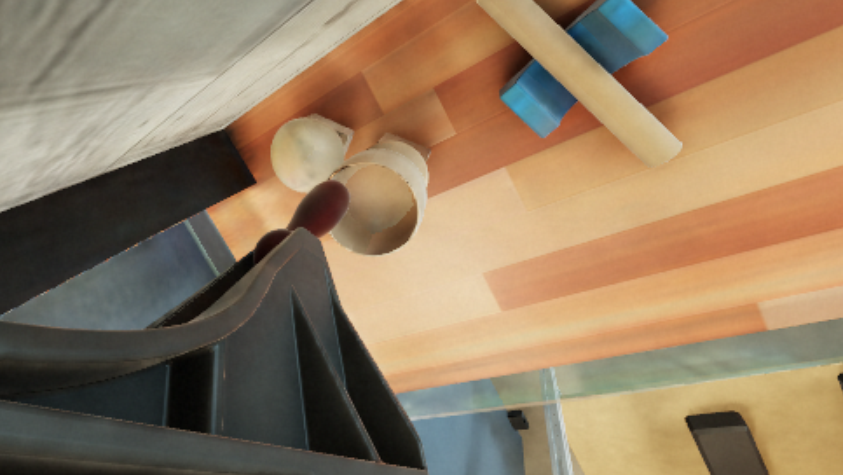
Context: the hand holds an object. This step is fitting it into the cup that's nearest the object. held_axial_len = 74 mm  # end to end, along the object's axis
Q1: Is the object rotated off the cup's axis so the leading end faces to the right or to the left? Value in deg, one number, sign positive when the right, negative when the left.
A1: -1
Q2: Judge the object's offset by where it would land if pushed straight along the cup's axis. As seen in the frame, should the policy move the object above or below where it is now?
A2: Below
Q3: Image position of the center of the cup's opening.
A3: (367, 211)
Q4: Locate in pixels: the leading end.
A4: (333, 196)
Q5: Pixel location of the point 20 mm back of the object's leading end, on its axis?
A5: (319, 211)
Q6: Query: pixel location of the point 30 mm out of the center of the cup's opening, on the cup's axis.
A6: (349, 238)
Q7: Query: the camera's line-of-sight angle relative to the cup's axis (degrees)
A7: 25°
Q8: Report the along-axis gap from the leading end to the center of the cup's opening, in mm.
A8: 1.0 mm
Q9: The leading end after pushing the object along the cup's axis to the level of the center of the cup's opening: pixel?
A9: (333, 196)
